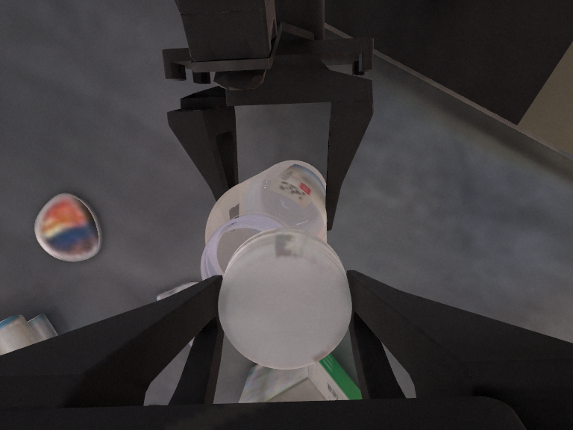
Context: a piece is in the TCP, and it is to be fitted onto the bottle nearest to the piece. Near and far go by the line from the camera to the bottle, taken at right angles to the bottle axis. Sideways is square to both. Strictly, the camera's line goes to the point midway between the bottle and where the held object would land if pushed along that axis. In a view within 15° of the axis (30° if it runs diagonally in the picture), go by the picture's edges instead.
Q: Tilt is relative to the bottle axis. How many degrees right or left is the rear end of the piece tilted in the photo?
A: 5° right.
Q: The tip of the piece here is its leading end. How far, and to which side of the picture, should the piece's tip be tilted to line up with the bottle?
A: 5° to the right
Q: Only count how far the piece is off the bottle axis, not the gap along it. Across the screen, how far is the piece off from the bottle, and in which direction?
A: 15 mm to the right
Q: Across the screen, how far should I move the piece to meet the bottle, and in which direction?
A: 15 mm to the left
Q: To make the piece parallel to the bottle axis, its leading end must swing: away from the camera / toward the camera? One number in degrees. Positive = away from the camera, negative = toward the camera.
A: -3
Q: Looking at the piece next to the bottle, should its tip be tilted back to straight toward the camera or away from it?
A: Its tip should be tilted back toward the camera.
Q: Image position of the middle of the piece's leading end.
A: (285, 285)
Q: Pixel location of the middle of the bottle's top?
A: (246, 271)
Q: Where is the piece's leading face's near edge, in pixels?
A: (310, 231)
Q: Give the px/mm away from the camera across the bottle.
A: 2.6
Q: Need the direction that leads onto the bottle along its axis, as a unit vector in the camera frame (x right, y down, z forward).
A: [0.11, -0.20, 0.97]
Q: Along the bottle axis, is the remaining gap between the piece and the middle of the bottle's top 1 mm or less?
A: No
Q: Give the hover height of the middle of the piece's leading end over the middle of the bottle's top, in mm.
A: 6 mm
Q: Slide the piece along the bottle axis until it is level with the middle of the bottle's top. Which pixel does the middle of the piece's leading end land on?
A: (287, 279)
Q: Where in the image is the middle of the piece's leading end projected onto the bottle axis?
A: (242, 276)
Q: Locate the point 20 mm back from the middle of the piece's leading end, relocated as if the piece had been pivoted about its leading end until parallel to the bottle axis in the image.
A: (277, 312)
